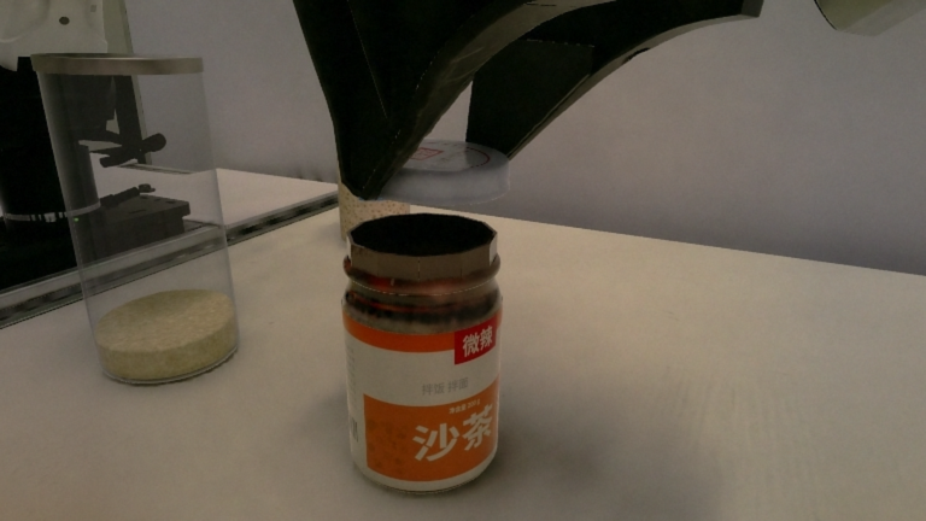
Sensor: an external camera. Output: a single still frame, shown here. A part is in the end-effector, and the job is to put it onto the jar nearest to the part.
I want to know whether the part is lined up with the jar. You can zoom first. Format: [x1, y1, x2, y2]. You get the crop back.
[270, 80, 590, 400]
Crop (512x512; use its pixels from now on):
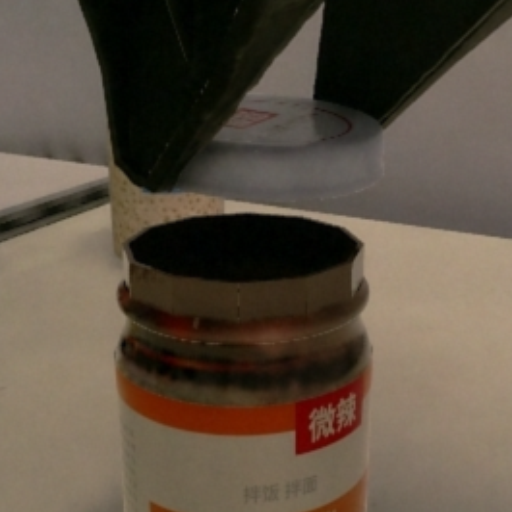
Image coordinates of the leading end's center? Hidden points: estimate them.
(256, 163)
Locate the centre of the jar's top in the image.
(243, 243)
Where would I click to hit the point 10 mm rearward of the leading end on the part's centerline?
(258, 123)
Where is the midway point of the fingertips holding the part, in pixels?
(275, 171)
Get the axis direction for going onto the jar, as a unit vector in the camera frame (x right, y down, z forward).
[-0.01, 0.94, 0.34]
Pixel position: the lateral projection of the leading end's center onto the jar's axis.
(242, 181)
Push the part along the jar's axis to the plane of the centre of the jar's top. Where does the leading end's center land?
(257, 220)
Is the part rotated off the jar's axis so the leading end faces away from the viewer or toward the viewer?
away
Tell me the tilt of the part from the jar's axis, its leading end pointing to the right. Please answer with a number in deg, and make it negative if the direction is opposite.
-3.0
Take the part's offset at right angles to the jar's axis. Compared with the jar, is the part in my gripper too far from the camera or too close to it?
It's too far from the camera.
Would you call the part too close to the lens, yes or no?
No
